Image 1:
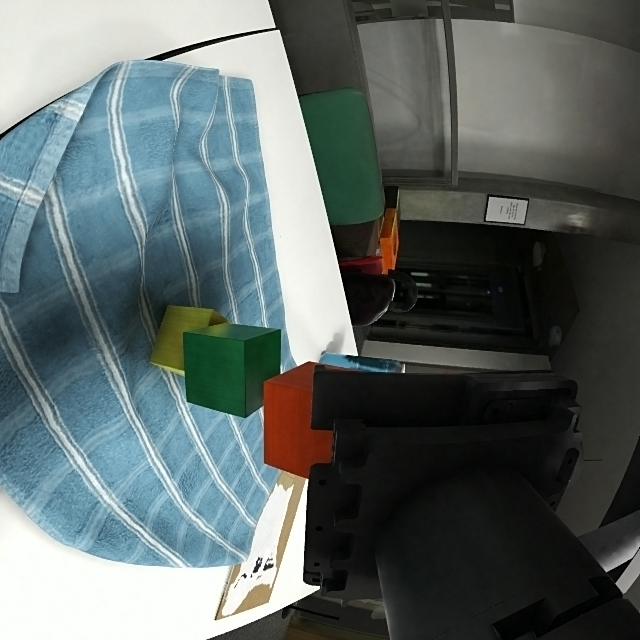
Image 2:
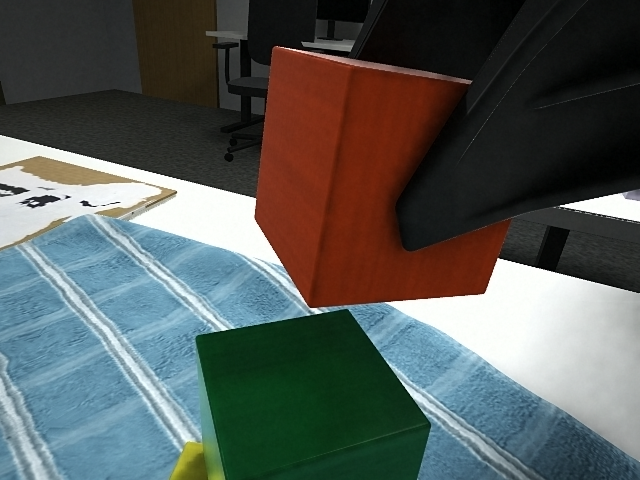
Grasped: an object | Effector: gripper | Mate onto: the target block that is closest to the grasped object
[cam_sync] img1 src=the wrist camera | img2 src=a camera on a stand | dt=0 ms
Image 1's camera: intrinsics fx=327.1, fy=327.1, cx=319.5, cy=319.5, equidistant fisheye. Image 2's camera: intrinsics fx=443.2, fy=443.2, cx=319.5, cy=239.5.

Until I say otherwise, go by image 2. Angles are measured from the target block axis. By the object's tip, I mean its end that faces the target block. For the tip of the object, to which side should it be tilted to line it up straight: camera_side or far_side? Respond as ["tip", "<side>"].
["tip", "far_side"]
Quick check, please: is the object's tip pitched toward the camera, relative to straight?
Yes
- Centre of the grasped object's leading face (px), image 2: (359, 254)
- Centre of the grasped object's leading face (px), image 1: (286, 409)
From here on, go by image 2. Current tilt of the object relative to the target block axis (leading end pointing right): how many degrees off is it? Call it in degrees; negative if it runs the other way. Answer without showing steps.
-4.8
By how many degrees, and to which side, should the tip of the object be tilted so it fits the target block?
4.8° to the right
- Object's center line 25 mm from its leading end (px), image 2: (378, 169)
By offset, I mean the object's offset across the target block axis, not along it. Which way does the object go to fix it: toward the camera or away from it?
Toward the camera, 22.5 mm.
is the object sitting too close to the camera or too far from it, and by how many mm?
too far from the camera, 22.5 mm
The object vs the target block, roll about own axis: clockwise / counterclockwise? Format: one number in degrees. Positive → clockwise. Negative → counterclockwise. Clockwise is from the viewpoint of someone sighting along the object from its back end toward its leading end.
+0.1
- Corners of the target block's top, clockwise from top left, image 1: (244, 340), (281, 328), (281, 394), (246, 419)
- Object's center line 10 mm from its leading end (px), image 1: (301, 413)
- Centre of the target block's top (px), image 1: (264, 371)
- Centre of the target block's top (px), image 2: (302, 374)
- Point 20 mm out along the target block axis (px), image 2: (307, 314)
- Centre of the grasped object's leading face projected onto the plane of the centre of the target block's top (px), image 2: (350, 327)
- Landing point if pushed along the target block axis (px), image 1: (249, 401)
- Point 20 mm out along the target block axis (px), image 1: (292, 375)
